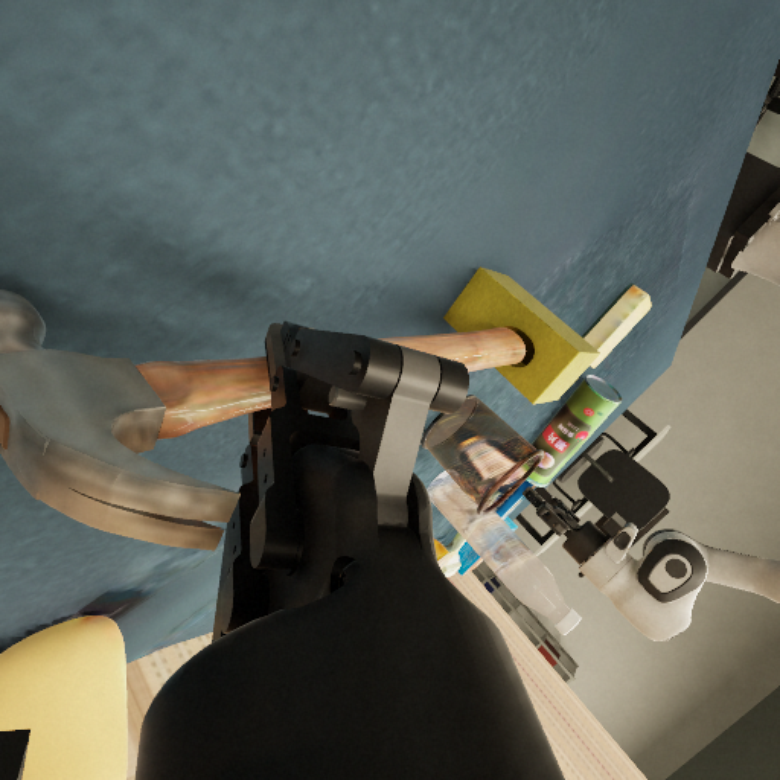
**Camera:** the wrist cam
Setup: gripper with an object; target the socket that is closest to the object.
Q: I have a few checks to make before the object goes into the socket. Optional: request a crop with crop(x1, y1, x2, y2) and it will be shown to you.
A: crop(400, 260, 570, 430)
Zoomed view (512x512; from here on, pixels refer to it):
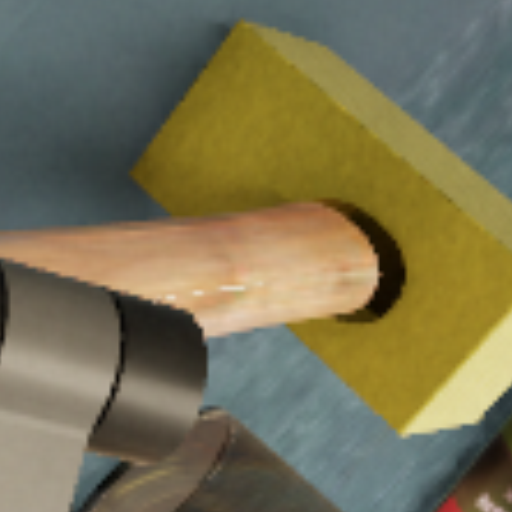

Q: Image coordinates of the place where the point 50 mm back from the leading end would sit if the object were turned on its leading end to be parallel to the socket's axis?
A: (222,250)

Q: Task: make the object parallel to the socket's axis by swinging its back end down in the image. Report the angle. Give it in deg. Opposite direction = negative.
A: -6

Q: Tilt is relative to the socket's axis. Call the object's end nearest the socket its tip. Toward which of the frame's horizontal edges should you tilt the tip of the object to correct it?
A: Toward the bottom edge

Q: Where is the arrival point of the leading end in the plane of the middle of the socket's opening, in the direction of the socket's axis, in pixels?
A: (338,257)

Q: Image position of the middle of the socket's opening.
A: (341,261)

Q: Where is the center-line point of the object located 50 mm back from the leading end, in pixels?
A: (218,273)

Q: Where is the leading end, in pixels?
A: (325,256)

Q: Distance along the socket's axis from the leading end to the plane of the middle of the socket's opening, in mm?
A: Hard to tell at this size: probably 0 to 32 mm. A closer look would help.
